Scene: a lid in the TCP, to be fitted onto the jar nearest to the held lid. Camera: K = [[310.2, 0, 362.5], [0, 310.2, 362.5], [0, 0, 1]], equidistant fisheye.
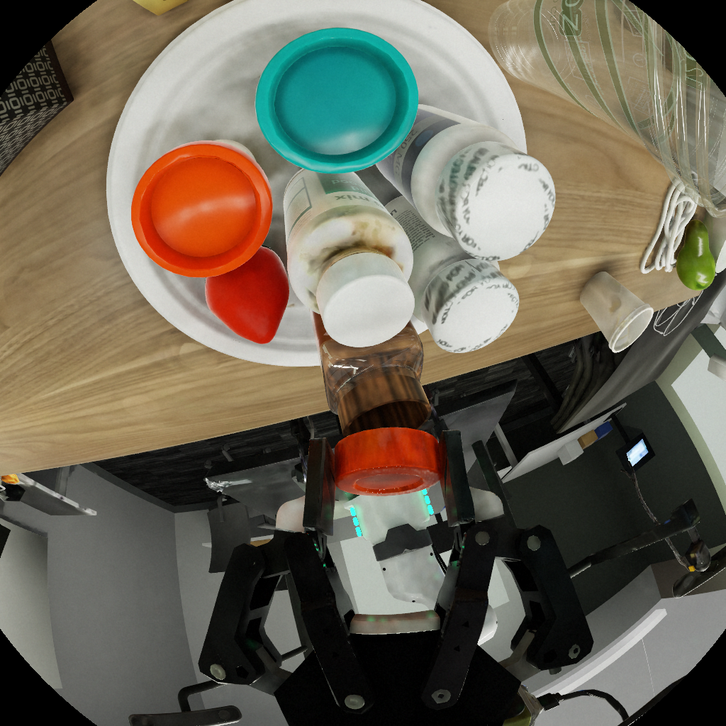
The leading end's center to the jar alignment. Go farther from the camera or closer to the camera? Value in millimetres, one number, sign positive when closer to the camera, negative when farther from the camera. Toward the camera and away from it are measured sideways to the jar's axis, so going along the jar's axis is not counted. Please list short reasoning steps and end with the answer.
Leading end at (386, 450), jar at (388, 425)
Gap along the axis ≈ 5.5 mm
Pushed straight on, it lands at (382, 438)
Its miss has a component of 11.1 px farther from the camera
Scale that way ≈ 0.99 px/mm
Offset = 11.1 / 0.99 = 11.2 mm
So: 11.2
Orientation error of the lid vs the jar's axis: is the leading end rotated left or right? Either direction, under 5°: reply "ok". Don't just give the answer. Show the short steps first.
Leading end at (386, 450)
10 mm back along its center line: (387, 472)
If it were straight, that would be at (393, 471)
The difference has a component of 5.5 px left
At about 2.45 px/mm, that's 5.5 / 2.45 = 2.2 mm
Its back end leans asin(2.2 / 10) = 13° that way, so its leading end points right
So: Right
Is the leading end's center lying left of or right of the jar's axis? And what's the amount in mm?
3.9 mm left
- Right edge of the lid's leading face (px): (438, 443)
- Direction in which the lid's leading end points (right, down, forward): [-0.02, -0.78, 0.62]
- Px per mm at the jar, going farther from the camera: 1.1
